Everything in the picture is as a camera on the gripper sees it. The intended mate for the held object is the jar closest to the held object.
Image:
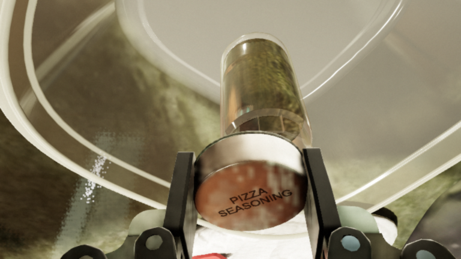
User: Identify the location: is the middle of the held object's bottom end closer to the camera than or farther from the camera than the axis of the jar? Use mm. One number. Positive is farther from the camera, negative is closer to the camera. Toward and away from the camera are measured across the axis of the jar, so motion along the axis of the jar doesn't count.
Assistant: -5
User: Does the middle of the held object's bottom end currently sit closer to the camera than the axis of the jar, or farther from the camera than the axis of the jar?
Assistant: Closer
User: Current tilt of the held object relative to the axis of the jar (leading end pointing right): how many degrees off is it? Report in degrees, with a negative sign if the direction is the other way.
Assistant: -1
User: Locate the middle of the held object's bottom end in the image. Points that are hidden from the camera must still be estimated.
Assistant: (248, 170)
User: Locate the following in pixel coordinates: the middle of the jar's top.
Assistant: (269, 164)
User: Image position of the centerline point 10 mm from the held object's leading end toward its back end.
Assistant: (250, 190)
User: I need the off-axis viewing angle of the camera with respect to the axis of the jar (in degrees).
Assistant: 47°
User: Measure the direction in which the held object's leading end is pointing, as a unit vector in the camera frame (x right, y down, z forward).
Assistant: [-0.04, -0.67, 0.74]
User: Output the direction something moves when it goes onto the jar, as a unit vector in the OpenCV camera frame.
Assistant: [-0.02, -0.66, 0.75]
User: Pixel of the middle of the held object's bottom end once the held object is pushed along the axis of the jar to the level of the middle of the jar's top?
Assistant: (247, 158)
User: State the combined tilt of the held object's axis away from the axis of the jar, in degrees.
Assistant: 1°
